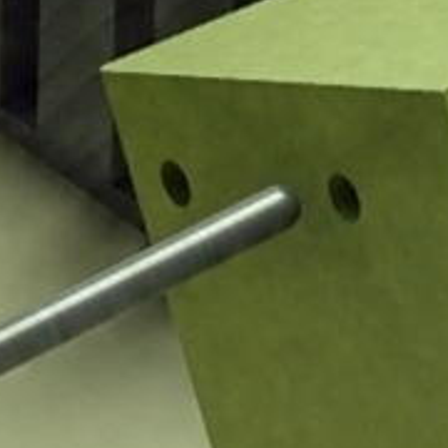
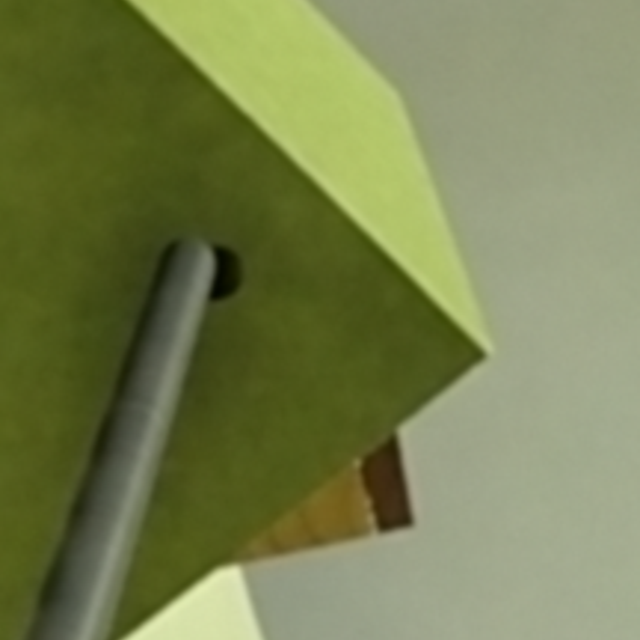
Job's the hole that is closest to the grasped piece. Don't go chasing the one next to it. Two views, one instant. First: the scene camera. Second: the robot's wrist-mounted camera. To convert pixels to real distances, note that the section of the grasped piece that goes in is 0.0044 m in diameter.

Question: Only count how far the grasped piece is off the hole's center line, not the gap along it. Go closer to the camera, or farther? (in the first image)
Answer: Closer.
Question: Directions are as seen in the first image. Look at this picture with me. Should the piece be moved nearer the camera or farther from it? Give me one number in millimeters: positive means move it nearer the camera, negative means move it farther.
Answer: +3.4 mm
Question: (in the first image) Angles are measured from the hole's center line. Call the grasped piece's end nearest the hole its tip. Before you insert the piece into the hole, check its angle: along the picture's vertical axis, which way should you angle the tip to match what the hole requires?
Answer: Down
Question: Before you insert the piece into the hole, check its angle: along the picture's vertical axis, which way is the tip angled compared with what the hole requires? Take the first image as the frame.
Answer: Up
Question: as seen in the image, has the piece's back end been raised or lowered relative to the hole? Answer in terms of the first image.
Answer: it's been lowered.
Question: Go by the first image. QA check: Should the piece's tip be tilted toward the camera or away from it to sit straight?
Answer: The tip should be tilted 9° away from the camera.
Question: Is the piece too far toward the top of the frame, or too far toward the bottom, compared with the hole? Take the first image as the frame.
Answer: Too far toward the top
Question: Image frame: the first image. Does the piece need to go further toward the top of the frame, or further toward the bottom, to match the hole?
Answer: Further toward the bottom
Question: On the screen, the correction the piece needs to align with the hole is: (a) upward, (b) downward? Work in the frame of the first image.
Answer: (b) downward
